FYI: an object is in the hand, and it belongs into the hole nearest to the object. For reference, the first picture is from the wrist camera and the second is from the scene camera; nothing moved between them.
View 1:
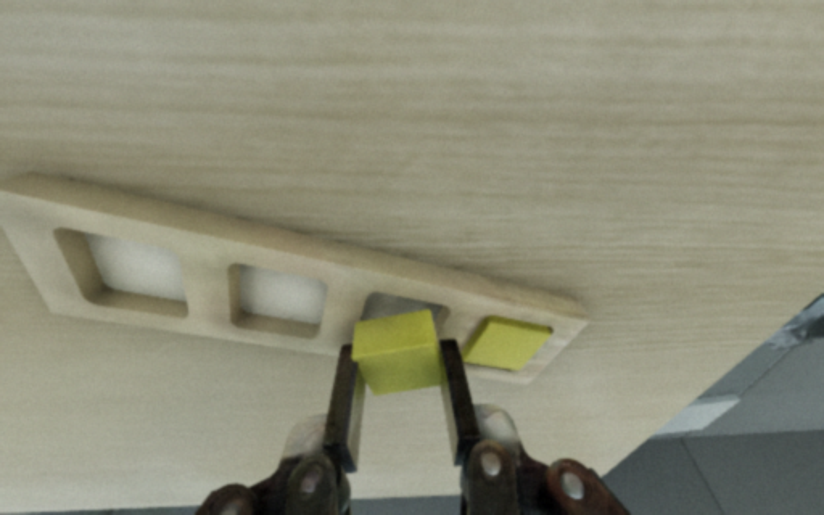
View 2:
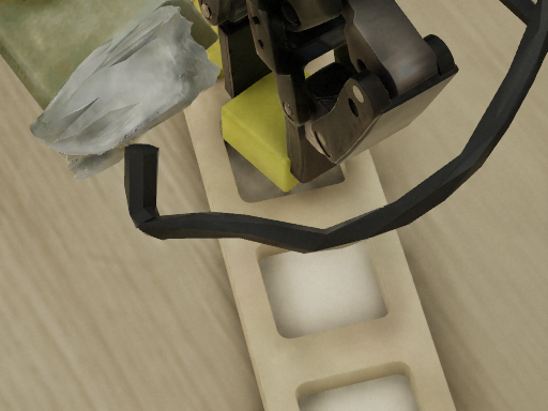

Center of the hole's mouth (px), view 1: (400, 327)
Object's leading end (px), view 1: (400, 336)
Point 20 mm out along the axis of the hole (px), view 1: (400, 369)
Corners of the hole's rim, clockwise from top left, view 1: (369, 290), (453, 307), (424, 358), (351, 346)
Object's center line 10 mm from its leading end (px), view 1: (401, 357)
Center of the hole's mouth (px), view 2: (283, 148)
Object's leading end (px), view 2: (287, 140)
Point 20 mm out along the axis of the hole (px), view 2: (281, 113)
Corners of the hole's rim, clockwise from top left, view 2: (217, 117), (322, 94), (350, 180), (241, 205)
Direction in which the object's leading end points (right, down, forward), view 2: [0.00, 0.57, 0.82]
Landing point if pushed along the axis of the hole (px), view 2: (287, 146)
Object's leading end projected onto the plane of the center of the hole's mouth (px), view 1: (400, 330)

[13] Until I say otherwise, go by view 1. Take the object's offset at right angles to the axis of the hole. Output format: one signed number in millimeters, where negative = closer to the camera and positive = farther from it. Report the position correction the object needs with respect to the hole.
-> -2

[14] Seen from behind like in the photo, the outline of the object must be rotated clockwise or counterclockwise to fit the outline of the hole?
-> clockwise

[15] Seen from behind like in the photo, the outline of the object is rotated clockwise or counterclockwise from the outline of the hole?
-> counterclockwise

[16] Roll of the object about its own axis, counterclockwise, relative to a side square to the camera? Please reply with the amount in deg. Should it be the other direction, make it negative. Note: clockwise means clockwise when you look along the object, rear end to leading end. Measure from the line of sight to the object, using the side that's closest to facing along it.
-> 11.3

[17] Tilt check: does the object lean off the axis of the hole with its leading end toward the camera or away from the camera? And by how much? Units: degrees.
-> Toward, 3.1°
